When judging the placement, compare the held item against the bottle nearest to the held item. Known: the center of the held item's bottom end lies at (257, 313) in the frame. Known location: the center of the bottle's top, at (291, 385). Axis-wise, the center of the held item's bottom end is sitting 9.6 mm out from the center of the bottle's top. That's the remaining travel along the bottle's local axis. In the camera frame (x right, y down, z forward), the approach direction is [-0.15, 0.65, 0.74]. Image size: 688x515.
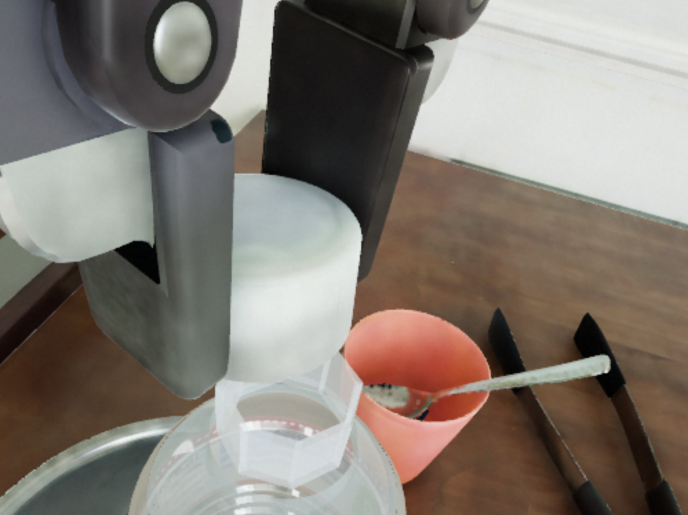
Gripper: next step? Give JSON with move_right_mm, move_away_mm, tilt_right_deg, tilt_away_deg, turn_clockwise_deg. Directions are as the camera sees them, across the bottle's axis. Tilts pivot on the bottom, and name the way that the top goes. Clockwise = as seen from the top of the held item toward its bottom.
{"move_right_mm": 6.7, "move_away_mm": -6.0, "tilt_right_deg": 4, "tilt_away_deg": -3, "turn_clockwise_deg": 0}
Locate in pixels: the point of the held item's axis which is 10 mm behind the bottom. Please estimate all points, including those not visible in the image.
(256, 260)
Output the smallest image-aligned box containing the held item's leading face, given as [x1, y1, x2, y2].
[158, 259, 350, 383]
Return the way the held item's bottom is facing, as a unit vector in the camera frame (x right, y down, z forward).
[-0.09, 0.70, 0.71]
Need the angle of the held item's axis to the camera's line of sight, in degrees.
49.9
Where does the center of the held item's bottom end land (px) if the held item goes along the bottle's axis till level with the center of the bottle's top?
(254, 354)
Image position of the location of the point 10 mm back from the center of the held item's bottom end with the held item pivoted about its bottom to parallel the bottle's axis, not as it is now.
(260, 263)
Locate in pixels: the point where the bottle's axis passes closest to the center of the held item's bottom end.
(297, 346)
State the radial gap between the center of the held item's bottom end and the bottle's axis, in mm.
9
